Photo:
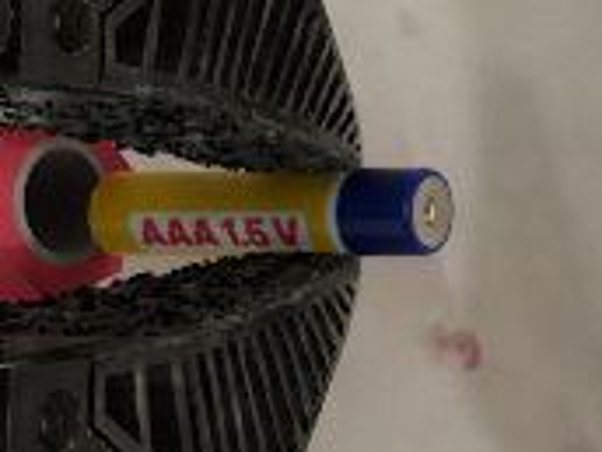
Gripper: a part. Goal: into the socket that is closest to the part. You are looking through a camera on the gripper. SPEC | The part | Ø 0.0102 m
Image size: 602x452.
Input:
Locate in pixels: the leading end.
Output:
(115, 213)
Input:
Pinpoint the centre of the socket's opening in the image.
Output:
(64, 201)
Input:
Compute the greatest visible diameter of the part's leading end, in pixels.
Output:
85
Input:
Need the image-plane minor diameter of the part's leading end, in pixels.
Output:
61
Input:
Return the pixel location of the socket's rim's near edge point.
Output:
(23, 204)
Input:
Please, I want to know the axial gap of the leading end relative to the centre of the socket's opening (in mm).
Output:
4
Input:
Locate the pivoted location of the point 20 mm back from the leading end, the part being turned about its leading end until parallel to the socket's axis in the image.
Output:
(256, 202)
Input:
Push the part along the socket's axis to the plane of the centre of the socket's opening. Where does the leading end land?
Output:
(88, 215)
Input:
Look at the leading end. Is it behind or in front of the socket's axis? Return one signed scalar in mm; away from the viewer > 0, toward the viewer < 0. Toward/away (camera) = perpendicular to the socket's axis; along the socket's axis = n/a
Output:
4
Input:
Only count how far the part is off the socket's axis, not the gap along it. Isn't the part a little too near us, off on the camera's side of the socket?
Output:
No
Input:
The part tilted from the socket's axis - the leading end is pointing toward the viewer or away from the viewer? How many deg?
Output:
0.2° away
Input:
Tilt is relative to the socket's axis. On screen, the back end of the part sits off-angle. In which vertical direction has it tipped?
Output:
Down
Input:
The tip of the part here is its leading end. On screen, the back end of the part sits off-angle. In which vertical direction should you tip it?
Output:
Up
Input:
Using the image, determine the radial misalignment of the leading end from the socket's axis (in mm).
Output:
4
